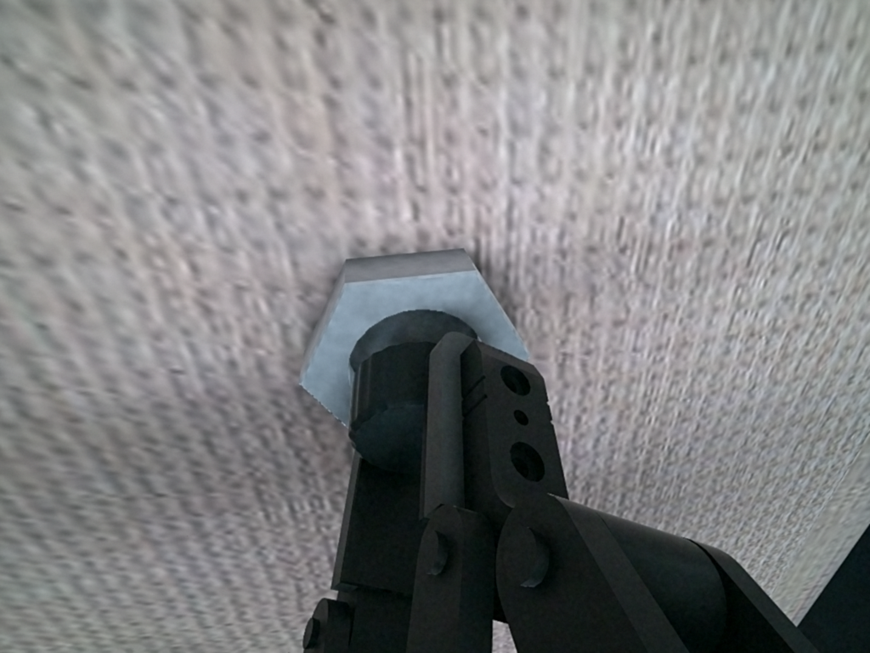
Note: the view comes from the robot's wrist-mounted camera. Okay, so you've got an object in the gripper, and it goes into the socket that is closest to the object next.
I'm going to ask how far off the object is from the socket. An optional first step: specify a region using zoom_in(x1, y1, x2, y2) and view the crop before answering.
zoom_in(290, 220, 520, 450)
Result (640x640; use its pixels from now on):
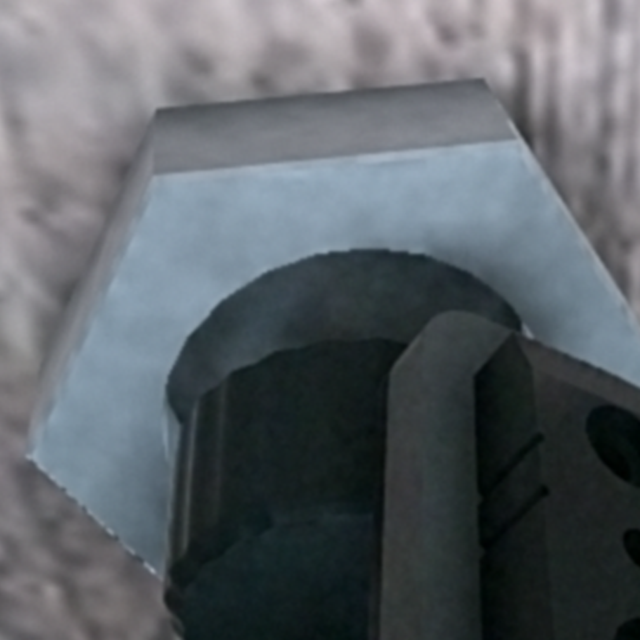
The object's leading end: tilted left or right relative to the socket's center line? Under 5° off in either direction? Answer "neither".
Right
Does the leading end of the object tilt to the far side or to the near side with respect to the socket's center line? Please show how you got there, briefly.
If it were straight, the object would be seen about 39° from end-on
It's seen about 52° from end-on
Its back end leans 52 - 39 = 13° to the far side, so its leading end points to the near side
So: Near side
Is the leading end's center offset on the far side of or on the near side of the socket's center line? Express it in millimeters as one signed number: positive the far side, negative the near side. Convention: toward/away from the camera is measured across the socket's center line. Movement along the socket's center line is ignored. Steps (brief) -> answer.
Leading end at (360, 464), socket at (357, 418)
Gap along the axis ≈ 6.3 mm
Pushed straight in, it lands at (351, 420)
Its miss has a component of 1.1 px to the far side
Scale that way ≈ 8.94 px/mm
Offset = 1.1 / 8.94 = 0.1 mm
So: 0.1
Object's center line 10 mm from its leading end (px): (362, 563)
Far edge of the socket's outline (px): (384, 559)
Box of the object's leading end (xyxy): [173, 337, 543, 567]
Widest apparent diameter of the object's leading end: 371 px
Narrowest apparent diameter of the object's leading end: 229 px
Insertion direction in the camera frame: [-0.15, -0.51, 0.85]
